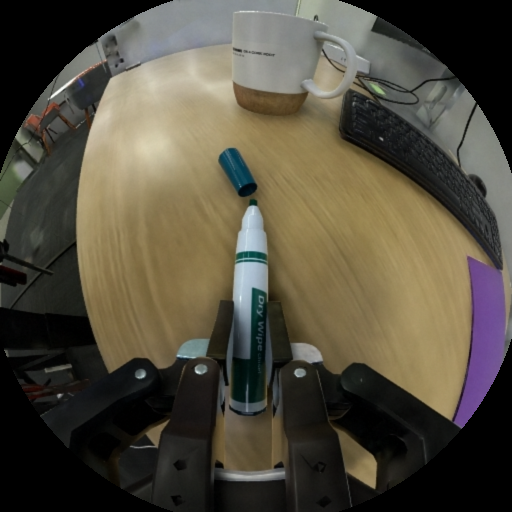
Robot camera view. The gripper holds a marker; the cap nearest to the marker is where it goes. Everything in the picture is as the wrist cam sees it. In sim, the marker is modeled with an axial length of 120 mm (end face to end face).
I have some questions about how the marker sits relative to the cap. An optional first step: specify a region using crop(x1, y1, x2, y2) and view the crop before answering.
crop(220, 150, 320, 250)
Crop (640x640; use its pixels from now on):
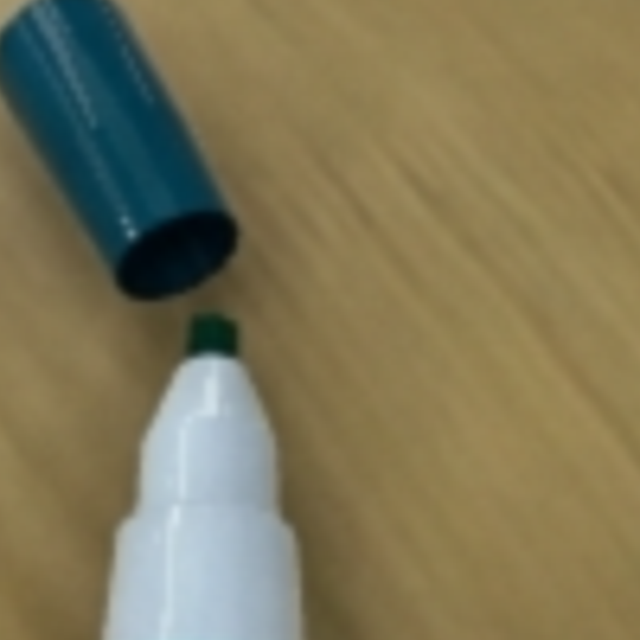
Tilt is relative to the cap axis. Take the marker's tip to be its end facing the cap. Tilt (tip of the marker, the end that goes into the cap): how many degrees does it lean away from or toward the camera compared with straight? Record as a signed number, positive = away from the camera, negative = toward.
8°
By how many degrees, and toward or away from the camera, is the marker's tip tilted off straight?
8 degrees, away from the camera.
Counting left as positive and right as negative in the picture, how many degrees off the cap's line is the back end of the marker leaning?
25°
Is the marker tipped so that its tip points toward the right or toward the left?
Its tip points toward the right.
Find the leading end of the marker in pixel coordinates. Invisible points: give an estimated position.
[209, 312]
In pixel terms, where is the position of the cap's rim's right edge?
[235, 226]
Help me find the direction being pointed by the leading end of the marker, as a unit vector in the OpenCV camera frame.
[0.02, -0.95, 0.30]
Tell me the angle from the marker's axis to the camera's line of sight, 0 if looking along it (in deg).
55°
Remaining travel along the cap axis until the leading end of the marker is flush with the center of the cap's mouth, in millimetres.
7.9 mm
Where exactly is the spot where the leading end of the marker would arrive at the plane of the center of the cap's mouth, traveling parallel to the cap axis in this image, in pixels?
[176, 253]
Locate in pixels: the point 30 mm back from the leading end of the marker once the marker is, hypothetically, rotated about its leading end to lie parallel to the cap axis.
[349, 574]
